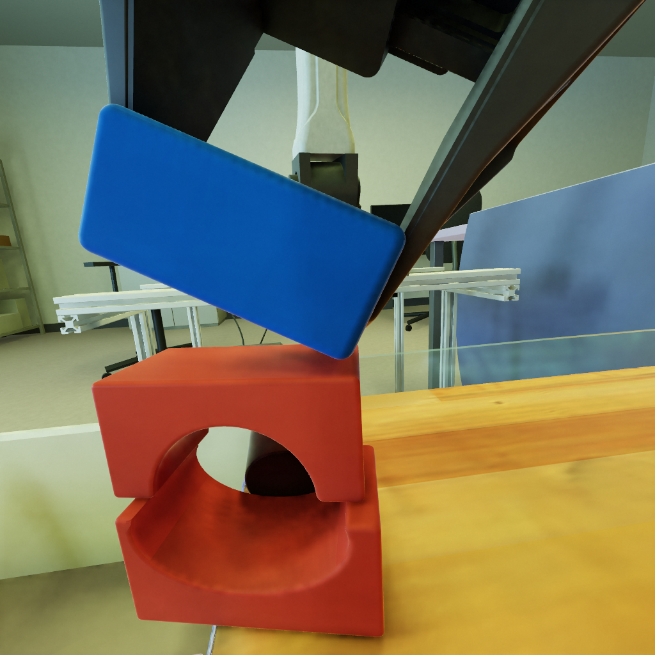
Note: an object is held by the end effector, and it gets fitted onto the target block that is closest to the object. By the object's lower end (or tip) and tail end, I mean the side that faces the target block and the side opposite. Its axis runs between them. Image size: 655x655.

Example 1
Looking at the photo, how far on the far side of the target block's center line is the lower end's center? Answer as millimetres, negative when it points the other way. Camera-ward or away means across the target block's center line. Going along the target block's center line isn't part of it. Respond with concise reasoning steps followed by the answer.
Lower end at x=237, y=295, target block at x=242, y=359
Gap along the axis ≈ 16.5 mm
Pushed straight on, it lands at x=244, y=359
Its miss has a component of 0.6 px toward the camera
Scale that way ≈ 1.1 px/mm
Offset = 0.6 / 1.1 = 0.5 mm
Answer: -0.5
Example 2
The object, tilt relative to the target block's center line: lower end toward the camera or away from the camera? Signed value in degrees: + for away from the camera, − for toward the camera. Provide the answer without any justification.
14
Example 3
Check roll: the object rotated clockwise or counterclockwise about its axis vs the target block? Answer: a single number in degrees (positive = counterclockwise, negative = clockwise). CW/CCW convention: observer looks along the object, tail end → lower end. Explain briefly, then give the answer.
Across its lower end, its midline runs from x=126, y=247 to x=349, y=344
Matched to the target block, that would run from x=124, y=247 to x=349, y=343
So it's rolled about 1° clockwise
Answer: -1
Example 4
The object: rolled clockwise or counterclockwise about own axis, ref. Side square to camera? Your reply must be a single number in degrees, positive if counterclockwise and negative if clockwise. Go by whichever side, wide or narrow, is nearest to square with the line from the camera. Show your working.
Across its lower end, its midline runs from x=126, y=247 to x=349, y=344
Square to the camera, that would run from x=99, y=250 to x=345, y=331
So it's rolled about 18° clockwise
Answer: -18
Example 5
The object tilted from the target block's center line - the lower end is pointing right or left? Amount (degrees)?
23 degrees left
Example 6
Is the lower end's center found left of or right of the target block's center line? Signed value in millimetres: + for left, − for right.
-0.6
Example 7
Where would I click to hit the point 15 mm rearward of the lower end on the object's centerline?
x=256, y=237
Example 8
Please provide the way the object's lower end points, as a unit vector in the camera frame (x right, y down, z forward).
[-0.38, 0.88, 0.29]
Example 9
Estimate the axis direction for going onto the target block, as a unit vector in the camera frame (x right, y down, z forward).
[0.05, 0.98, 0.21]
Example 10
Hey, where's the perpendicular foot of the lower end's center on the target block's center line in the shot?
x=235, y=295
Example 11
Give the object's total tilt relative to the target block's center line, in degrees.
26
